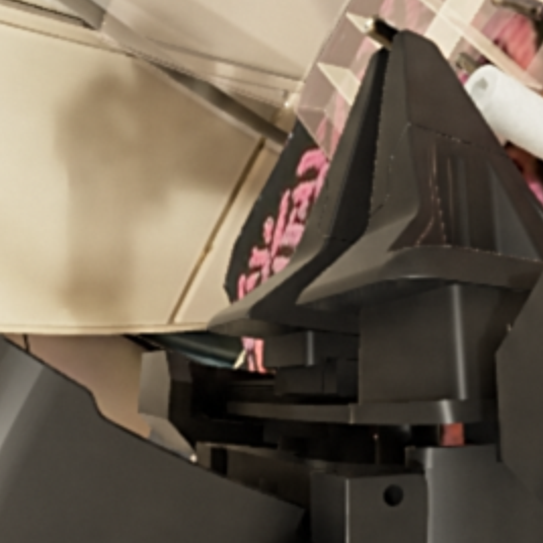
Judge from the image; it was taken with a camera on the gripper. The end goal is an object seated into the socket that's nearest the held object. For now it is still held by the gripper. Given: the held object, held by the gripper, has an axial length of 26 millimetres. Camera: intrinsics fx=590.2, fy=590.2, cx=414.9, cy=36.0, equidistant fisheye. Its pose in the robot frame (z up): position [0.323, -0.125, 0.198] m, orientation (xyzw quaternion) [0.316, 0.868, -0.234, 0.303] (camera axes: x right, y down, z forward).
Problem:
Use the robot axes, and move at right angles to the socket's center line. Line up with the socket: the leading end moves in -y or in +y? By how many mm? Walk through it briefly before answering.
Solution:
Move down in the image ≈ -0.1 mm, along [0.90, 0.39, 0.18]
Move away from the camera ≈ 3.4 mm, along [0.43, -0.82, -0.38]
y: -0.1 × 0.39 + 3.4 × -0.82 = -2.8 mm
=> -y, 2.8 mm
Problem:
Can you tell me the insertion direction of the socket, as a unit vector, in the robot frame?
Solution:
[0.00, 0.42, -0.91]
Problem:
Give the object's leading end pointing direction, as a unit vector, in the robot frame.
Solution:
[0.01, 0.43, -0.90]
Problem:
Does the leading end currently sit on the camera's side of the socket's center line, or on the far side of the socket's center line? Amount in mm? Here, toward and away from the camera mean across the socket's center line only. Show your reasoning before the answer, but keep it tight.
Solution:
Leading end at [449, 73], socket at [478, 90]
Gap along the axis ≈ 12.1 mm
Pushed straight in, it lands at [483, 93]
Its miss has a component of 6.5 px towards the camera
Scale that way ≈ 1.9 px/mm
Offset = 6.5 / 1.9 = 3.4 mm
=> camera's side, 3.4 mm
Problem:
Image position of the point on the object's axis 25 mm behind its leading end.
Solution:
[372, 25]
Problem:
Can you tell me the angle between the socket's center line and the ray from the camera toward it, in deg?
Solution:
59°
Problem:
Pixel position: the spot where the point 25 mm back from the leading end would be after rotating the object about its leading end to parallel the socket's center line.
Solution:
[372, 26]
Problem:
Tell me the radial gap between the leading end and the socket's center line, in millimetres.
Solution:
3.4 mm
